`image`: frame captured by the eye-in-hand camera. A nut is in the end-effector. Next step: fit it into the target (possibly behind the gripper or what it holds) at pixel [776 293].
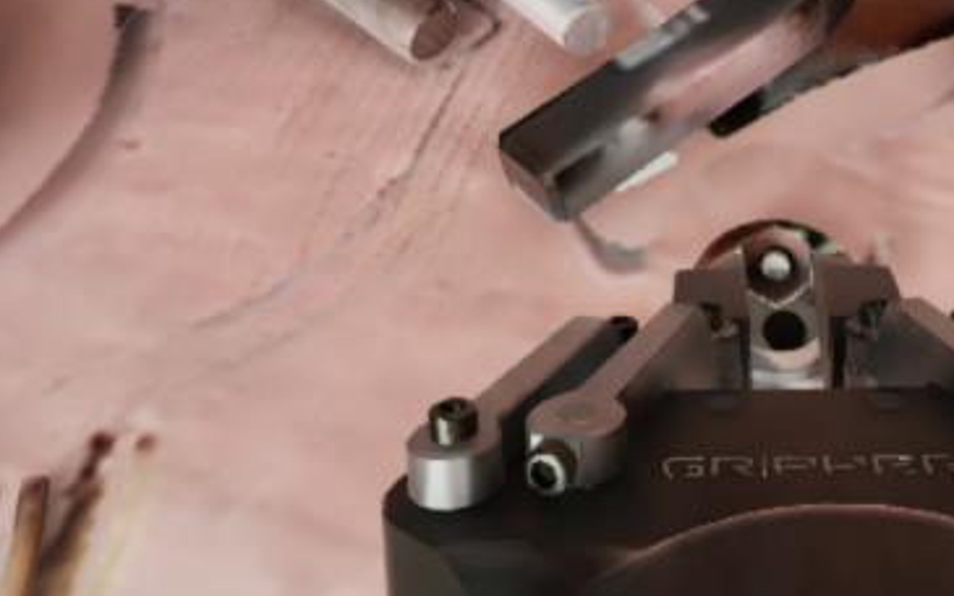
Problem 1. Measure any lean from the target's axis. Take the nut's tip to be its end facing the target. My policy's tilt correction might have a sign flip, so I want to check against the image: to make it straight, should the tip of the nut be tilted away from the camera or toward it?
The tip should be tilted toward the camera.

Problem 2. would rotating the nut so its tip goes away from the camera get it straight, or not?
no

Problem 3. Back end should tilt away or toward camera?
away

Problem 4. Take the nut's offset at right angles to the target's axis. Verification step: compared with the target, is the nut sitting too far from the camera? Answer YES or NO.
YES

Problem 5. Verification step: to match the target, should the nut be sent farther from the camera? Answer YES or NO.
NO

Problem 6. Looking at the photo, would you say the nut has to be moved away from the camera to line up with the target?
No
